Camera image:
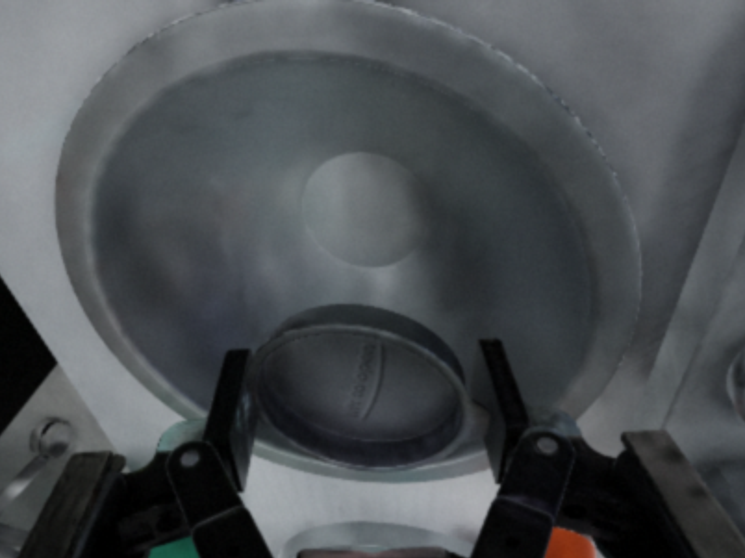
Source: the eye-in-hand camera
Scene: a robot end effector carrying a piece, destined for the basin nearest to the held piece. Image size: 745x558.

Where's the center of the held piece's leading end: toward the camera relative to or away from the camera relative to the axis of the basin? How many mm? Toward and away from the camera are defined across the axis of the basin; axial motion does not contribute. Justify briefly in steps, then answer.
Leading end at (361, 381), basin at (327, 326)
Gap along the axis ≈ 9.0 mm
Pushed straight in, it lands at (366, 360)
Its miss has a component of 21.9 px away from the camera
Scale that way ≈ 2.36 px/mm
Offset = 21.9 / 2.36 = 9.3 mm
=> 9.3 mm away
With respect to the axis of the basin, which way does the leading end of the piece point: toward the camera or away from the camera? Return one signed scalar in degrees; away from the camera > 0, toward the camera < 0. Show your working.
If it were straight, the piece would be seen about 48° from end-on
It's seen about 50° from end-on
Its rear end leans 50 - 48 = 2° away from the camera, so its leading end points toward the camera
=> -2
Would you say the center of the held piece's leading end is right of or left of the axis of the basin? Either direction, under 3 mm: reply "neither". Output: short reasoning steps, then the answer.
Leading end at (361, 381), basin at (327, 326)
Gap along the axis ≈ 9.0 mm
Pushed straight in, it lands at (366, 360)
Its miss has a component of 47.0 px right
Scale that way ≈ 3.3 px/mm
Offset = 47.0 / 3.3 = 14.2 mm
=> right
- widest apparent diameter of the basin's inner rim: 518 px
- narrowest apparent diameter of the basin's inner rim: 395 px
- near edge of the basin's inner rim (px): (388, 68)
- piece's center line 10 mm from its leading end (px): (355, 407)
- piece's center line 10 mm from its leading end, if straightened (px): (355, 406)
